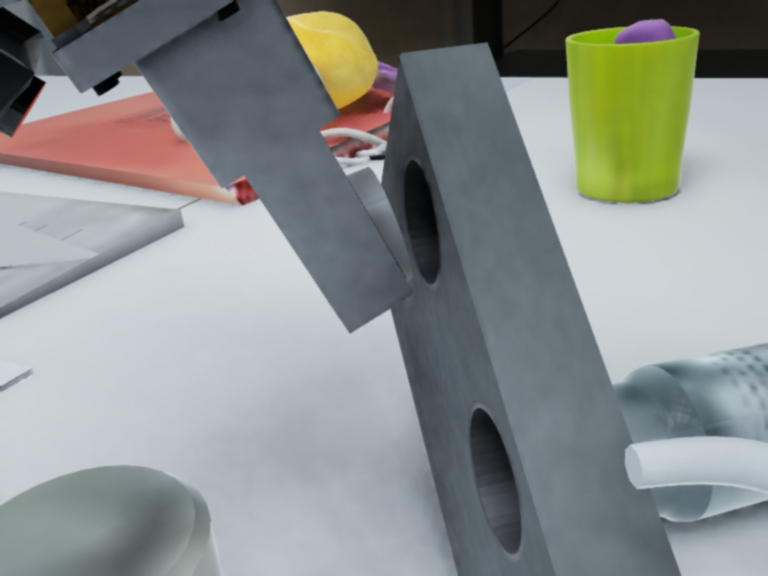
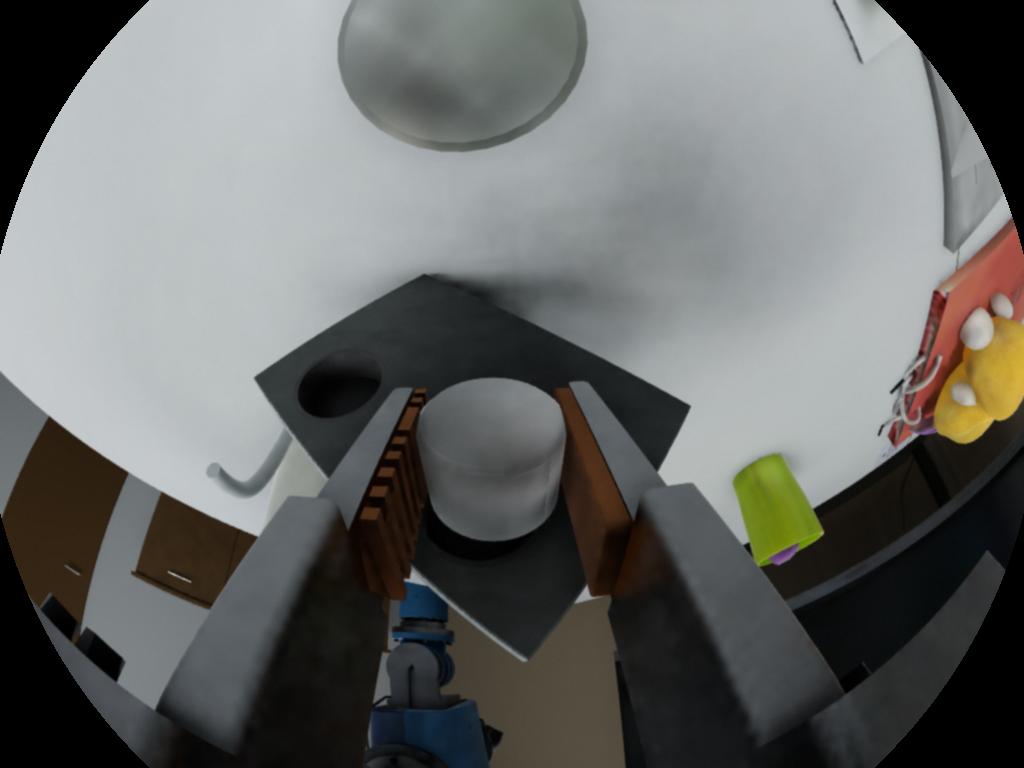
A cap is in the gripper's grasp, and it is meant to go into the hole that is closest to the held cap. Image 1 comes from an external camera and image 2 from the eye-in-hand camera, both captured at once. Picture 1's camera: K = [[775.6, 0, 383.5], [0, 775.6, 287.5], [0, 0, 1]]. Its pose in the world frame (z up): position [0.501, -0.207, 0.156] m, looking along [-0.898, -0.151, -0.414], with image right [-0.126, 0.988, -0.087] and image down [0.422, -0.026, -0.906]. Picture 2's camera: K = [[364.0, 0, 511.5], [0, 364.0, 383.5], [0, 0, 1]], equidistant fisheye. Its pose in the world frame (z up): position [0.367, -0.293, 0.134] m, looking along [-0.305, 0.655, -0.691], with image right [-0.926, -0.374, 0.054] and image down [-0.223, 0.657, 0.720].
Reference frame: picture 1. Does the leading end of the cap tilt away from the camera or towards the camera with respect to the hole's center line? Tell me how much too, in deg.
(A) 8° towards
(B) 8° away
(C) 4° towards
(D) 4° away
C

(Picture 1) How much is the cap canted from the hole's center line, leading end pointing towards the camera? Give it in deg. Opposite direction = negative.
4

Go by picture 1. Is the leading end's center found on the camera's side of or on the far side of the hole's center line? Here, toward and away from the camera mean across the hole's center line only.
Far side

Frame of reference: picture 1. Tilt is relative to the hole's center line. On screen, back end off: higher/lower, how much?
Lower, 12°

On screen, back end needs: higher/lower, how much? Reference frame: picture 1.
Higher, 12°

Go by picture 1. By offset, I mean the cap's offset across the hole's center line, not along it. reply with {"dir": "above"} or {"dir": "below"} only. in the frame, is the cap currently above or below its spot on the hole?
{"dir": "above"}

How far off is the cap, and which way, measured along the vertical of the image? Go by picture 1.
0.9 mm toward the top

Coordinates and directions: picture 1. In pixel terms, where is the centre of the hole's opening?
(420, 222)

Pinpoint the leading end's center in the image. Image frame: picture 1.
(389, 223)

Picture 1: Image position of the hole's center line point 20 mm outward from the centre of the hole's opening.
(329, 237)

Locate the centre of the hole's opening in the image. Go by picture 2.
(479, 501)

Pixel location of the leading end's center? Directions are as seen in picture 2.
(493, 487)

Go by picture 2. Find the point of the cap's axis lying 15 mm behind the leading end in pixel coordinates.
(491, 431)

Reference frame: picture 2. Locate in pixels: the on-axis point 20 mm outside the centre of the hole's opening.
(473, 451)

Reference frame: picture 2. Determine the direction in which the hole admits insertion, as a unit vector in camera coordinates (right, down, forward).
[-0.03, 0.69, 0.72]

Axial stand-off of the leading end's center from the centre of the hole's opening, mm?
6.2 mm

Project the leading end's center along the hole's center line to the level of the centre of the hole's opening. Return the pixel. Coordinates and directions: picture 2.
(494, 500)

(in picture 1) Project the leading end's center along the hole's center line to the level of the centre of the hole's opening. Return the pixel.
(416, 219)
